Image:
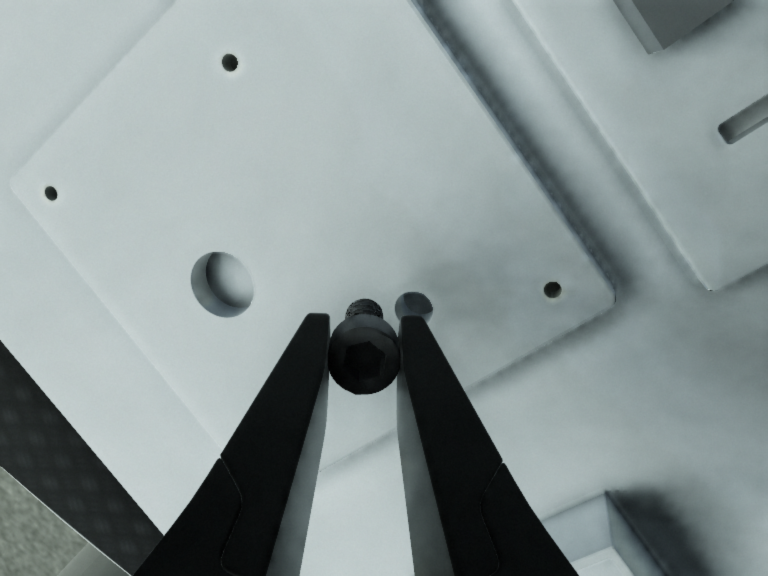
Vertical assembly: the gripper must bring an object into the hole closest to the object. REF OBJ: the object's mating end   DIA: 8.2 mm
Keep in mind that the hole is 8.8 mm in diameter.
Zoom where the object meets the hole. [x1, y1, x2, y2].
[240, 250, 480, 490]
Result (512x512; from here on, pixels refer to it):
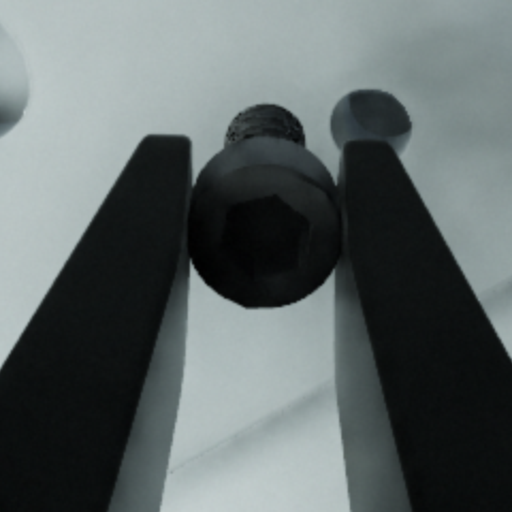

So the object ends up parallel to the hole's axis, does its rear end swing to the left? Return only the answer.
yes

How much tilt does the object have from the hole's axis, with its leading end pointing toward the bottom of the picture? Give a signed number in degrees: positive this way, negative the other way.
4.2

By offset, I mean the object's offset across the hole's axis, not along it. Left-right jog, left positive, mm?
-8.8 mm

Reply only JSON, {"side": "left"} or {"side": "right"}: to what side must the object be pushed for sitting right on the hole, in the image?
{"side": "right"}

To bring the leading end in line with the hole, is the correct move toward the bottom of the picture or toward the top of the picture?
down

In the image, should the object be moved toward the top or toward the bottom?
Bottom

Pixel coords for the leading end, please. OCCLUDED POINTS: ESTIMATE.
[265, 141]

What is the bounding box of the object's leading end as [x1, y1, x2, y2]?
[224, 102, 305, 179]

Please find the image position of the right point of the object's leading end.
[305, 141]

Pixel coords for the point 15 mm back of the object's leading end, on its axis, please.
[265, 187]

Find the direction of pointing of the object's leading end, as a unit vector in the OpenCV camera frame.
[-0.03, -0.24, 0.97]

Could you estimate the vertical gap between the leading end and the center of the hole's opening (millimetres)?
11.8

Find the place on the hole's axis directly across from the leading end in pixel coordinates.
[348, 166]

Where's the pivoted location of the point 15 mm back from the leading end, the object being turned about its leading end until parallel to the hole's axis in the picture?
[221, 196]

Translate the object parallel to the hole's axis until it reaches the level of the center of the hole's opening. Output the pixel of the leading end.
[293, 104]
